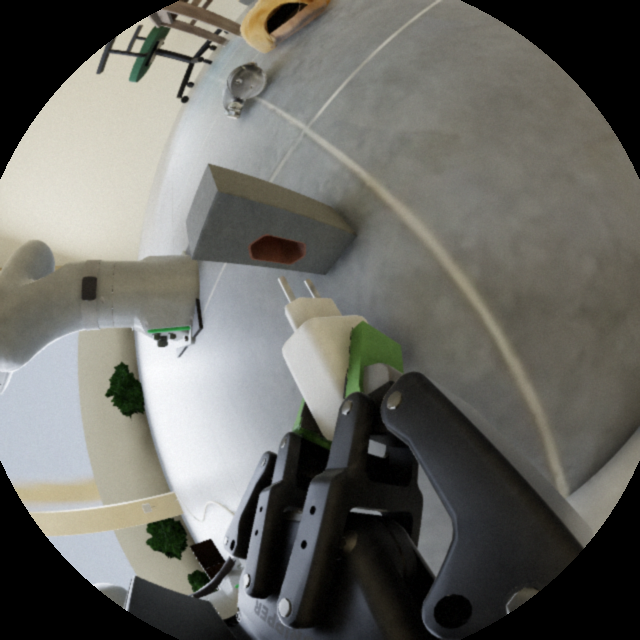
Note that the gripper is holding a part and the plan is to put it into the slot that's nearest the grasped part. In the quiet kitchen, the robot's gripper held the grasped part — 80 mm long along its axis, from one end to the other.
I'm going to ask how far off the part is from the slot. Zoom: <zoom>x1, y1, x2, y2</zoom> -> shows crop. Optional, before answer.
<zoom>210, 180, 420, 390</zoom>
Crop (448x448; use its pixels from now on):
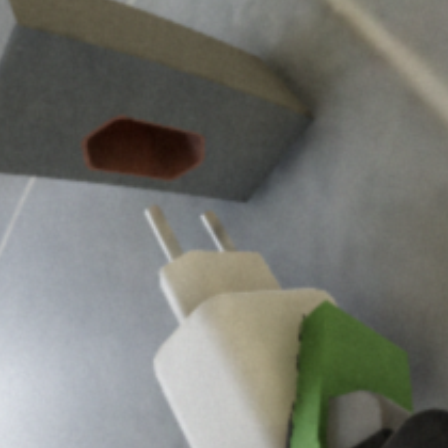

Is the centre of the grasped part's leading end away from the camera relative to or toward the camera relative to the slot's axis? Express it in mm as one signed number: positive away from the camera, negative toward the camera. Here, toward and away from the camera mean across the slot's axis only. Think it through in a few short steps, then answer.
Leading end at [181, 213], slot at [147, 150]
Gap along the axis ≈ 11.5 mm
Pushed straight in, it lands at [163, 182]
Its miss has a component of 35.2 px away from the camera
Scale that way ≈ 2.59 px/mm
Offset = 35.2 / 2.59 = 13.6 mm
Answer: 13.6

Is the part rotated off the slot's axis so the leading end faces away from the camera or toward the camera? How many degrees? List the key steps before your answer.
If it were straight, the part would be seen about 55° from end-on
It's seen about 57° from end-on
Its rear end leans 57 - 55 = 2° away from the camera, so its leading end points toward the camera
Answer: 2° toward

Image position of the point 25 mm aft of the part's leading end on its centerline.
[226, 293]

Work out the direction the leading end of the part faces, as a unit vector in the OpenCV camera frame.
[-0.46, -0.81, 0.37]

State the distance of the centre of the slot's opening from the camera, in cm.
12.6 cm
